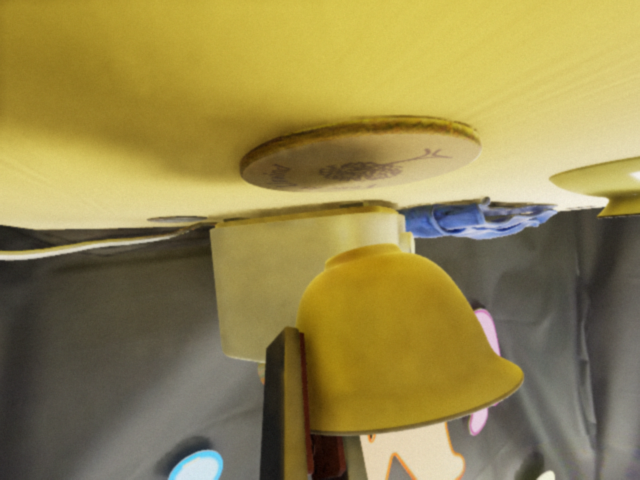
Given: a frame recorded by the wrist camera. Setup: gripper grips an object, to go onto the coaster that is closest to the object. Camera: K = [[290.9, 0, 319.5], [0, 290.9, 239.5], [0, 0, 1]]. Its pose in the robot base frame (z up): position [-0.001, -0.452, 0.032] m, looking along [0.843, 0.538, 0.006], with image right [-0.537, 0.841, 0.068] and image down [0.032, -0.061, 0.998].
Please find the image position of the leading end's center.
(360, 255)
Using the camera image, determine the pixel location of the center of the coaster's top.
(355, 173)
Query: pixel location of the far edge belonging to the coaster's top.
(356, 190)
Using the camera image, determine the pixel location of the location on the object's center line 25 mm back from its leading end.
(375, 310)
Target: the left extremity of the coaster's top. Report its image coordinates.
(248, 184)
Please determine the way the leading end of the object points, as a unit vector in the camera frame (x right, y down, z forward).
[-0.21, -0.94, 0.27]
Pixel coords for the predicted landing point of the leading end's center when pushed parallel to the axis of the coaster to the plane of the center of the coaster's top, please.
(355, 175)
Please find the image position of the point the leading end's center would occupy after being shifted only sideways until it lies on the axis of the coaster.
(360, 255)
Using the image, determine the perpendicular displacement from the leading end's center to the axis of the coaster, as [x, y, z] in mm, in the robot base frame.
[-2.9, -2.6, 0.0]
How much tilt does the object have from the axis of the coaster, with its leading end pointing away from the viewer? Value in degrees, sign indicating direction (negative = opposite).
15
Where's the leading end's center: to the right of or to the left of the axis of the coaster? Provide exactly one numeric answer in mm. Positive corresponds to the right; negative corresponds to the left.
0.1
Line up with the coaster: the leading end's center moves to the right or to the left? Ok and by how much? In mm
0.1 mm left
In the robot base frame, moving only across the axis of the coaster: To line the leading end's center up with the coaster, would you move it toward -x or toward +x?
-x
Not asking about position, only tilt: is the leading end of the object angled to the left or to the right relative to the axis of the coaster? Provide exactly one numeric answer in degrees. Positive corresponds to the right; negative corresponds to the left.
-10
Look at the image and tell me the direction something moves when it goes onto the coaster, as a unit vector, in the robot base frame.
[0.00, 0.00, -1.00]
